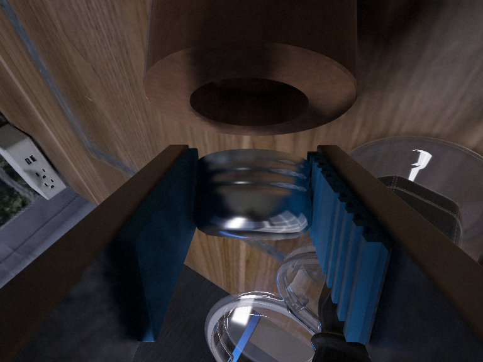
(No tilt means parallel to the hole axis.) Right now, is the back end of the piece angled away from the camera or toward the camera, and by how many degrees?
Toward the camera, 6 degrees
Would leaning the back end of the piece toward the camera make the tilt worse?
Yes
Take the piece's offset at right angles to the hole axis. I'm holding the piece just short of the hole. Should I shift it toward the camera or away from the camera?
I should shift it toward the camera.
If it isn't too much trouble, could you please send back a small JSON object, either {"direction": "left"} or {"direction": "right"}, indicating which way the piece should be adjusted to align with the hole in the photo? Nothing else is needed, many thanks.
{"direction": "left"}
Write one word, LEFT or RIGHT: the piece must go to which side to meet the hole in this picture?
LEFT
